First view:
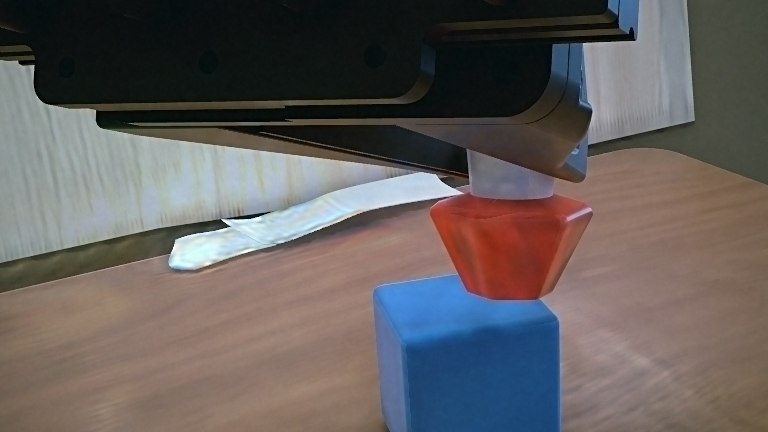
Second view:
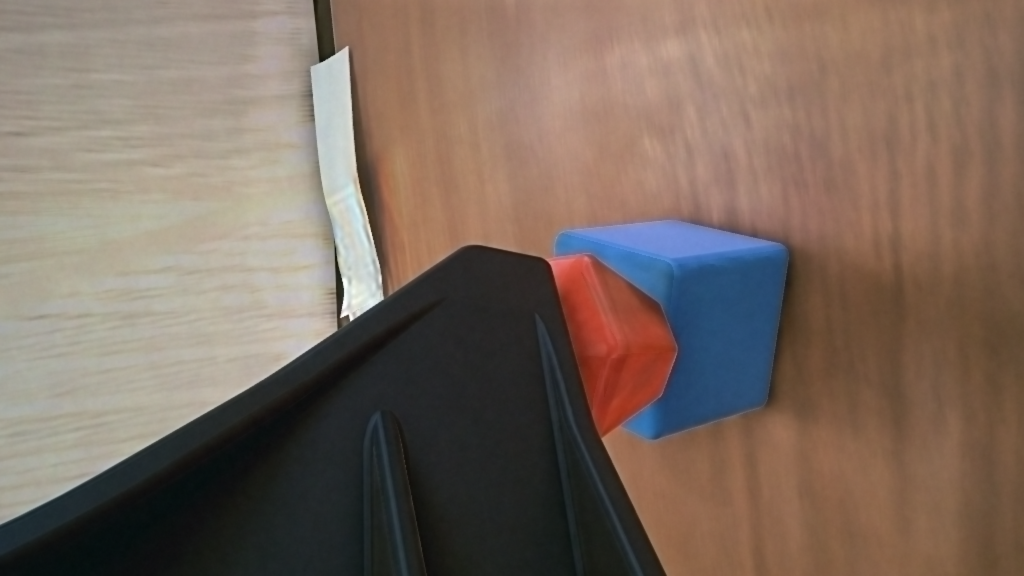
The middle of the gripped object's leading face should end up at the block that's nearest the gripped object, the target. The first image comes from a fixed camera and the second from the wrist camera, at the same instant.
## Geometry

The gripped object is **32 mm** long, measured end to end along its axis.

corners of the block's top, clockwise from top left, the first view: (370, 284), (512, 262), (561, 317), (403, 343)
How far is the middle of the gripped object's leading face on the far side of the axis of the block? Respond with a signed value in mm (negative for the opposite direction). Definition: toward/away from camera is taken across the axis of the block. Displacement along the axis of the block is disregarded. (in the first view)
-16
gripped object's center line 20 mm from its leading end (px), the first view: (511, 181)
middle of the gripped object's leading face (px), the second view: (645, 349)
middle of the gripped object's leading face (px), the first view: (509, 292)
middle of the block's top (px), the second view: (600, 332)
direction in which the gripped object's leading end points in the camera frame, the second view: [0.87, 0.04, 0.49]
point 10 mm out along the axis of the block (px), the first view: (459, 252)
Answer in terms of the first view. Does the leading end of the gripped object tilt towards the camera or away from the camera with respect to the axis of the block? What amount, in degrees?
towards, 12 degrees
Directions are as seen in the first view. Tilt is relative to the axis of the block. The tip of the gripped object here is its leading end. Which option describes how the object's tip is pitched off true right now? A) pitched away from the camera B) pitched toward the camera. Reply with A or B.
B
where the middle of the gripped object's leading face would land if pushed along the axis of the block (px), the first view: (510, 335)
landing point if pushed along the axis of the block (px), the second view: (684, 340)
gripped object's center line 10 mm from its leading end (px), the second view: (588, 349)
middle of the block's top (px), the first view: (461, 299)
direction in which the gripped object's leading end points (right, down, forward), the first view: [0.00, 0.99, 0.15]
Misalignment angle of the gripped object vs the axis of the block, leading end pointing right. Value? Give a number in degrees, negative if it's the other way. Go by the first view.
-3
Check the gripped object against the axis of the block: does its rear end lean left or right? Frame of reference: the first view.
right
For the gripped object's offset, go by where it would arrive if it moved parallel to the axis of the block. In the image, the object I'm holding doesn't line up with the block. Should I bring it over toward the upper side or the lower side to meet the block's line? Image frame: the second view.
upper
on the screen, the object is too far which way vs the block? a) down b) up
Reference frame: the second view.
a
